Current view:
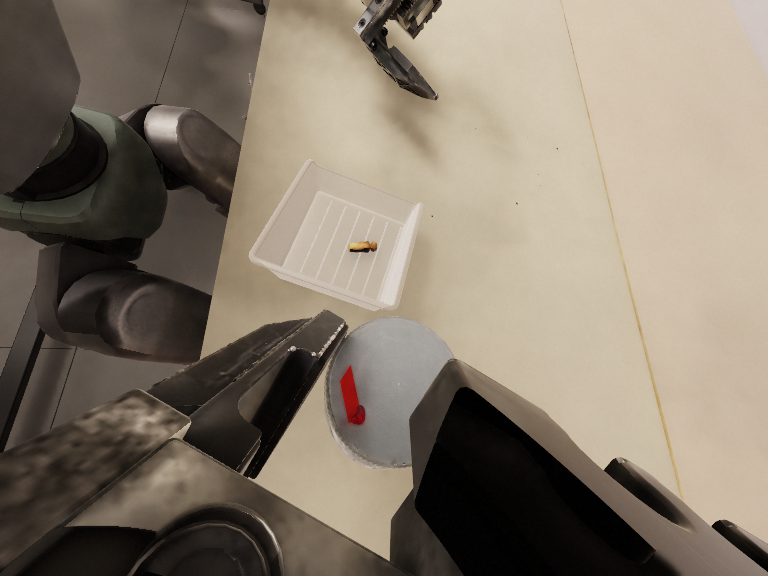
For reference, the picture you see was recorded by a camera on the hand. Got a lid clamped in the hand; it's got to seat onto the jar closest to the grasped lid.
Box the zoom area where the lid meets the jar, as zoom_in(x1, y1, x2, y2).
zoom_in(290, 230, 560, 500)
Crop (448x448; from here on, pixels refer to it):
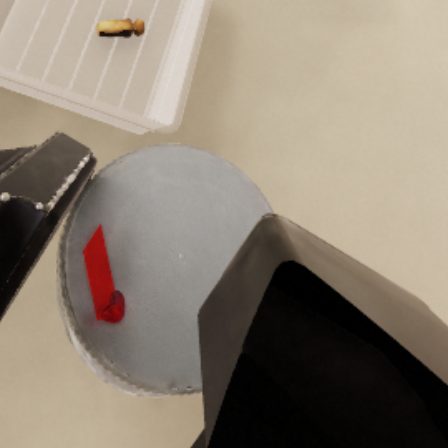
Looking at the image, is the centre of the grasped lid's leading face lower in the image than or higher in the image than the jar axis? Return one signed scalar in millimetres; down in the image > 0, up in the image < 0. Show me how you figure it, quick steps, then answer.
Leading end at [170, 258], jar at [164, 292]
Gap along the axis ≈ 4.5 mm
Pushed straight on, it lands at [166, 256]
Its miss has a component of 36.0 px up in the image
Scale that way ≈ 4.55 px/mm
Offset = 36.0 / 4.55 = 7.9 mm
Answer: -7.9
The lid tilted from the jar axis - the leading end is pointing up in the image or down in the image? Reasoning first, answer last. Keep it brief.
Leading end at [170, 258]
10 mm back along its center line: [183, 255]
If it were straight, that would be at [180, 262]
The difference has a component of 6.8 px up in the image
At about 5.13 px/mm, that's 6.8 / 5.13 = 1.3 mm
Its rear end leans asin(1.3 / 10) = 7° that way, so its leading end points down in the image
Answer: down
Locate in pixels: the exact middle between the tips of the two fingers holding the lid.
[178, 249]
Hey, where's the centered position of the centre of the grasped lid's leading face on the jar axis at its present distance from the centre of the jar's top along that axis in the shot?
[169, 296]
